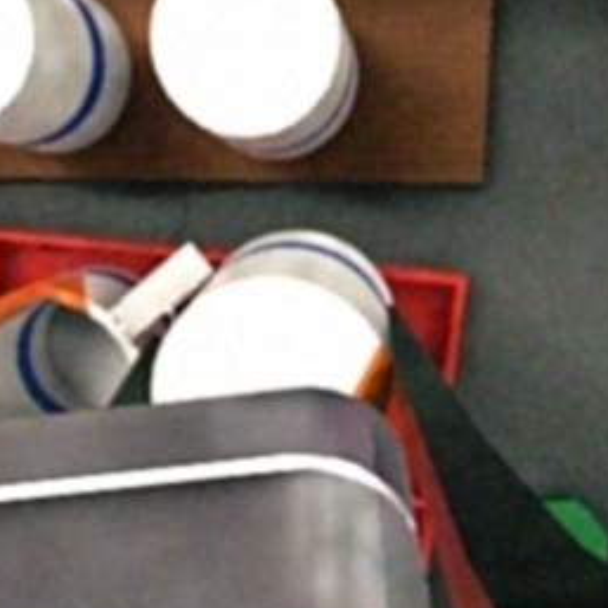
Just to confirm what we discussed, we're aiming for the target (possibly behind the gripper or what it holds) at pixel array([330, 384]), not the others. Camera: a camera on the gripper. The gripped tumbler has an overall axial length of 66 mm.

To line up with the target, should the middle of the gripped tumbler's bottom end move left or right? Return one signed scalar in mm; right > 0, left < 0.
7
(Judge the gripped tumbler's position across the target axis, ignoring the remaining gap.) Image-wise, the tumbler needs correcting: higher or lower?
Lower
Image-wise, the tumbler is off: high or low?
High
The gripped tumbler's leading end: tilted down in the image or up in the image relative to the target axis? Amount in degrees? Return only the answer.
Down, 1 degree
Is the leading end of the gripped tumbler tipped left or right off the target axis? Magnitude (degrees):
0 degrees
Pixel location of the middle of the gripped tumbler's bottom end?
(297, 329)
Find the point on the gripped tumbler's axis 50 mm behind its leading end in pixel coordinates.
(279, 376)
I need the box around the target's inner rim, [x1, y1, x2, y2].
[212, 261, 457, 500]
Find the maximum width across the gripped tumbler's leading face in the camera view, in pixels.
195 px
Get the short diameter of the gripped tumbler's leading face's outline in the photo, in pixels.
190 px
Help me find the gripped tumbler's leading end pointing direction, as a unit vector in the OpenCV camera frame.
[0.04, -0.20, 0.98]
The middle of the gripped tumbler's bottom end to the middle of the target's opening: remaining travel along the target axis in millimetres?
Can't tell exactly at this size: about 45 to 71 mm. A closer look would settle it.
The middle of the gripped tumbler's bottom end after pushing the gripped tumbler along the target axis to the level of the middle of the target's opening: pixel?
(309, 299)
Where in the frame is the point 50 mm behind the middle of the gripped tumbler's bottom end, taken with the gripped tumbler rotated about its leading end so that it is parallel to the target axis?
(278, 378)
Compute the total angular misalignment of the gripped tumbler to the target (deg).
1 degree
